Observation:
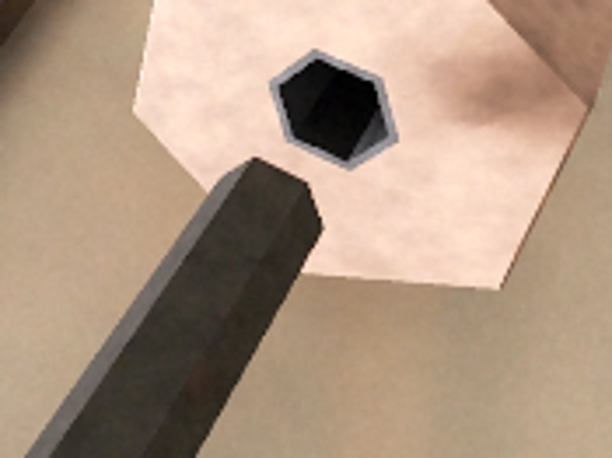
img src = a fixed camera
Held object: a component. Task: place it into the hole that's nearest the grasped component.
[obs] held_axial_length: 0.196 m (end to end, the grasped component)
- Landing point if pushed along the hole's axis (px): (330, 110)
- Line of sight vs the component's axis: 49°
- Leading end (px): (271, 202)
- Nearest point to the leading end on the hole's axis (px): (273, 202)
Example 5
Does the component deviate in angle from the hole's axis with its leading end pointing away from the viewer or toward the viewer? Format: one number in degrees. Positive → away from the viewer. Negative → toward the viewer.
-5
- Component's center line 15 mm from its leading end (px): (194, 323)
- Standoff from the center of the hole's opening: 15.3 mm
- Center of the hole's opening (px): (332, 111)
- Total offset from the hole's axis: 0.2 mm
